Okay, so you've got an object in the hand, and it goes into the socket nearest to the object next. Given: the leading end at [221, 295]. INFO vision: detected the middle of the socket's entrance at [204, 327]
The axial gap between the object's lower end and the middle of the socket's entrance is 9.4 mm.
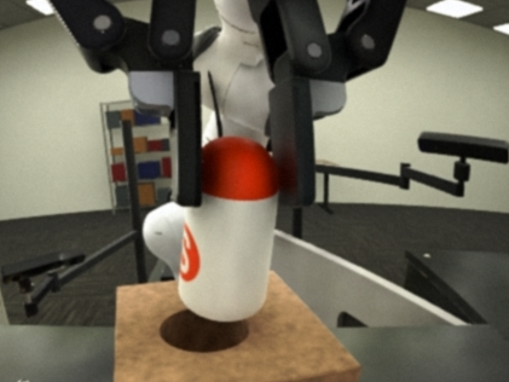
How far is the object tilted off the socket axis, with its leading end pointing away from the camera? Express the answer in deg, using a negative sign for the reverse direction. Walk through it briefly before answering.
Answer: If it were straight, the object would be seen about 65° from end-on
It's seen about 52° from end-on
Its top leans 65 - 52 = 13° closer to the camera, so its leading end points farther from the camera
=> +13

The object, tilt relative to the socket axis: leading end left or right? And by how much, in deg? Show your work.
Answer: Leading end at [221, 295]
50 mm back along its center line: [234, 171]
If it were straight, that would be at [216, 162]
The difference has a component of 15.7 px right
At about 3.02 px/mm, that's 15.7 / 3.02 = 5.2 mm
Its top leans asin(5.2 / 50) = 6° that way, so its leading end points left
=> left, 6 degrees

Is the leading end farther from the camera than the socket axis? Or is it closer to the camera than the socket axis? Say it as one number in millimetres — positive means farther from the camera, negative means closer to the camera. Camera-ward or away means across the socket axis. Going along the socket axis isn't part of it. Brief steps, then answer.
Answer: Leading end at [221, 295], socket at [204, 327]
Gap along the axis ≈ 9.4 mm
Pushed straight in, it lands at [221, 317]
Its miss has a component of 10.3 px farther from the camera
Scale that way ≈ 1.25 px/mm
Offset = 10.3 / 1.25 = 8.2 mm
=> +8.2

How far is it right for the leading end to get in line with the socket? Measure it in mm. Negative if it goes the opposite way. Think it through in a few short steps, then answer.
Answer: Leading end at [221, 295], socket at [204, 327]
Gap along the axis ≈ 9.4 mm
Pushed straight in, it lands at [221, 317]
Its miss has a component of 17.2 px right
Scale that way ≈ 2.58 px/mm
Offset = 17.2 / 2.58 = 6.7 mm
=> -6.7
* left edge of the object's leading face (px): [179, 292]
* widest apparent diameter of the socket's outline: 91 px
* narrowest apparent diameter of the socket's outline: 45 px
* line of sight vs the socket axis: 61 degrees
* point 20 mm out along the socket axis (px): [203, 278]
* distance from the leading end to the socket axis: 10.6 mm
